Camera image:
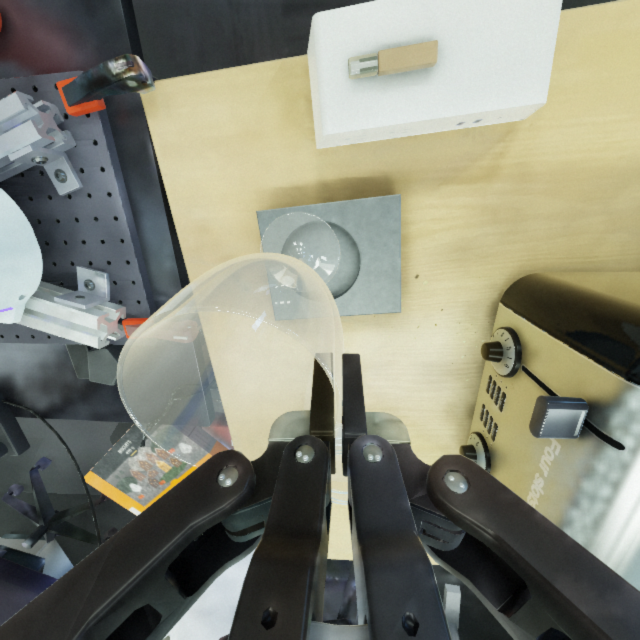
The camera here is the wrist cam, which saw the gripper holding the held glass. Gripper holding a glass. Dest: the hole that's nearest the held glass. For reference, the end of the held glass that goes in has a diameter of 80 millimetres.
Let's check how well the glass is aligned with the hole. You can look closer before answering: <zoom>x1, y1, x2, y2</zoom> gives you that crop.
<zoom>130, 90, 470, 430</zoom>
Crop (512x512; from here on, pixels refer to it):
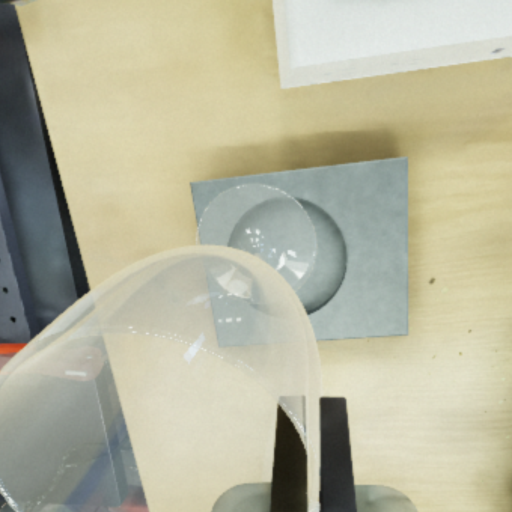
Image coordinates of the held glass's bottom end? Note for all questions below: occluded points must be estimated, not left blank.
[256, 247]
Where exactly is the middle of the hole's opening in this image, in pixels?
[286, 260]
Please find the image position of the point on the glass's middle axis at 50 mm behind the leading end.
[245, 270]
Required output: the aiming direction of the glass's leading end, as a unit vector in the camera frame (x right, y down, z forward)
[0.06, -0.47, 0.88]
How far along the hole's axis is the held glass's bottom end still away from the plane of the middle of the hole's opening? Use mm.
Can't tell exactly when looking along the axis: about 0 to 24 mm. A look from the side would settle it.
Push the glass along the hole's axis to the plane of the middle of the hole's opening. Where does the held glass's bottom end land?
[258, 245]
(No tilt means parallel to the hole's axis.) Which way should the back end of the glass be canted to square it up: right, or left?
It should be canted left.
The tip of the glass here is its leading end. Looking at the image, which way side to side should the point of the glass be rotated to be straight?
Right
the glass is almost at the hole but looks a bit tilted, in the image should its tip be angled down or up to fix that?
its tip should be angled down.
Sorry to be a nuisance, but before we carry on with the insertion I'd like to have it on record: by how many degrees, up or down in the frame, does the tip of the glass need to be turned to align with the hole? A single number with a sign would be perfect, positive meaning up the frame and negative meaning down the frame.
-6°
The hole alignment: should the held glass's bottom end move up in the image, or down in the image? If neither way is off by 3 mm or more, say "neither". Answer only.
Down
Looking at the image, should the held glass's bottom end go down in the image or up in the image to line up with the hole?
Down
